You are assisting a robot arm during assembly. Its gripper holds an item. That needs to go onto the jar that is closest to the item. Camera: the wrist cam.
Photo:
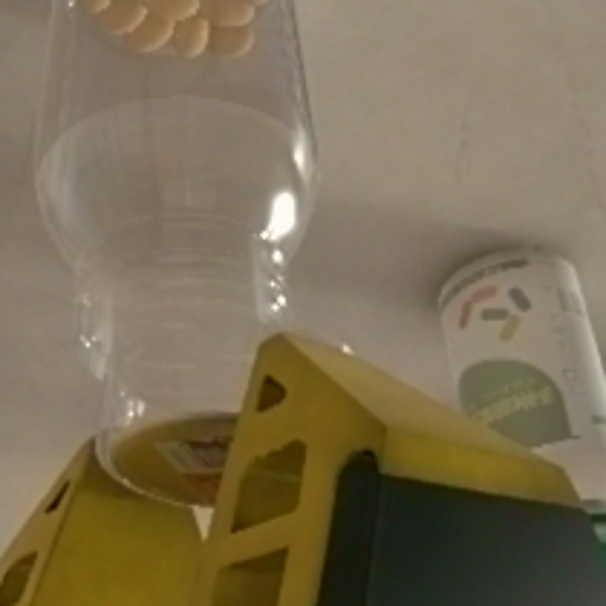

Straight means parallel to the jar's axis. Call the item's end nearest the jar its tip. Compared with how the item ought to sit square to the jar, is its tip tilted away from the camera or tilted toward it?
Away from the camera
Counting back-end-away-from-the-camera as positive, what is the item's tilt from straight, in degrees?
-2.2 degrees
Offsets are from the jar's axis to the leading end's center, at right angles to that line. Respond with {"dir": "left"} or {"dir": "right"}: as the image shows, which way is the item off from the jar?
{"dir": "right"}
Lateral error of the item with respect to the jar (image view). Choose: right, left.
Right
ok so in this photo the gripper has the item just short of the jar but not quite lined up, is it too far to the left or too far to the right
too far to the right
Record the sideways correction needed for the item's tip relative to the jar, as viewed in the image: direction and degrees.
Left, 7.3°
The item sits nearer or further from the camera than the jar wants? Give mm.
Nearer, 3.0 mm.
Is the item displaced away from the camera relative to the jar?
No
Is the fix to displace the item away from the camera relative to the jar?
Yes
